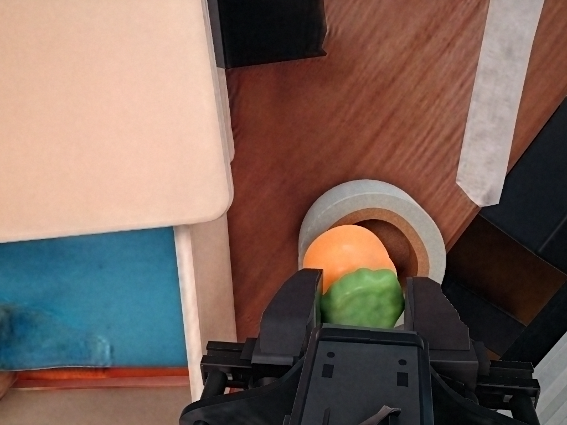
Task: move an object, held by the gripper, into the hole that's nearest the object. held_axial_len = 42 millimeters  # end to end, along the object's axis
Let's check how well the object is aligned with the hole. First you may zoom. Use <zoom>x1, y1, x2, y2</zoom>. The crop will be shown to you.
<zoom>210, 150, 480, 420</zoom>
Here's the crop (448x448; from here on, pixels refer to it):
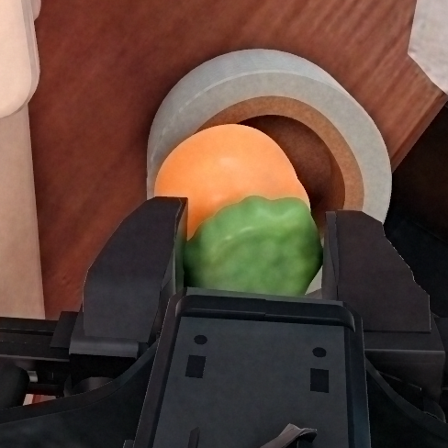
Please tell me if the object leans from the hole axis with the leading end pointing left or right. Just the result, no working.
left
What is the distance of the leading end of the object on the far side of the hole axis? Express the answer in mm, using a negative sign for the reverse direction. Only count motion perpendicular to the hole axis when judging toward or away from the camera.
-6.2
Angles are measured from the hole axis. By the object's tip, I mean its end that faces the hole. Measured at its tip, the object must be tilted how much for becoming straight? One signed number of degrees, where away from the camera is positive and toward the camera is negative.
+7°
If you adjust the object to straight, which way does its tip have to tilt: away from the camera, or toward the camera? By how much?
Away from the camera, 7 degrees
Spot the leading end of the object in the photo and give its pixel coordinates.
(227, 191)
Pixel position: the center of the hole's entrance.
(268, 189)
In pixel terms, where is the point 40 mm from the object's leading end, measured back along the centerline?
(256, 270)
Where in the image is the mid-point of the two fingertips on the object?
(253, 251)
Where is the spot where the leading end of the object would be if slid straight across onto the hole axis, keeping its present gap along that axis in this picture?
(272, 200)
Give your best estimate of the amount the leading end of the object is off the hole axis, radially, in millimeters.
12.4 mm
